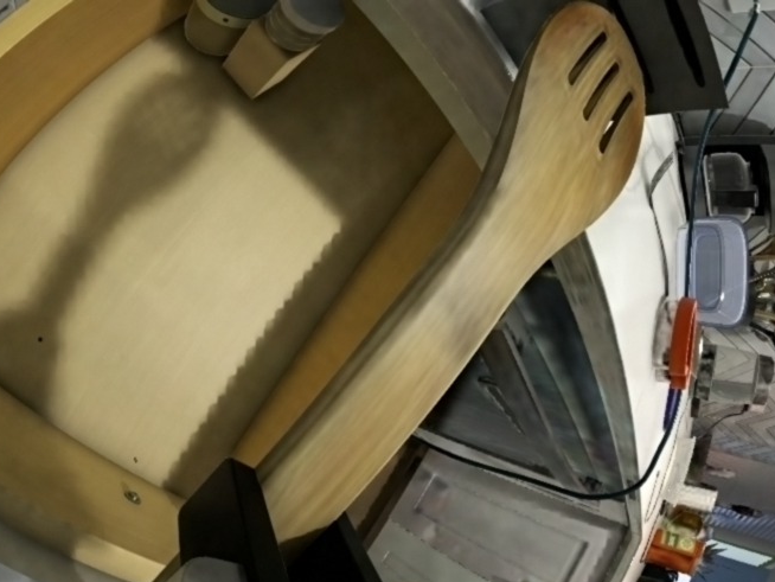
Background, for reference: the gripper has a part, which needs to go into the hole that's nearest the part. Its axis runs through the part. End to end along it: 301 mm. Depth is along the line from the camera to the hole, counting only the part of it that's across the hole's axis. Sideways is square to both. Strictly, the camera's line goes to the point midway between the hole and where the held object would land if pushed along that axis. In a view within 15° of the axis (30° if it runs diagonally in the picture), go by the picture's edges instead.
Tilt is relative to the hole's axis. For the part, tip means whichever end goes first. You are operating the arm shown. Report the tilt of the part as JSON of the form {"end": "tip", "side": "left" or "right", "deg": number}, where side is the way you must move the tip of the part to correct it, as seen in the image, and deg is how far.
{"end": "tip", "side": "left", "deg": 12}
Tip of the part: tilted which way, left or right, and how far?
12° to the right
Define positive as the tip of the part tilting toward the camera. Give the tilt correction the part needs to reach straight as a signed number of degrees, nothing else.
-7
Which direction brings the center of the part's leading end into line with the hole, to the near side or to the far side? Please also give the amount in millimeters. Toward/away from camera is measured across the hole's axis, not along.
near side, 1.4 mm
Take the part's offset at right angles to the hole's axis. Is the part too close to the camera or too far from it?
Too far
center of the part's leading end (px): [630, 47]
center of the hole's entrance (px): [629, 42]
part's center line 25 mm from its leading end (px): [614, 72]
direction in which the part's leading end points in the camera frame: [0.63, -0.77, 0.03]
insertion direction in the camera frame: [0.53, -0.81, 0.24]
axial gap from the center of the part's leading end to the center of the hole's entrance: 1.5 mm
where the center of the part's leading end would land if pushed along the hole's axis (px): [630, 46]
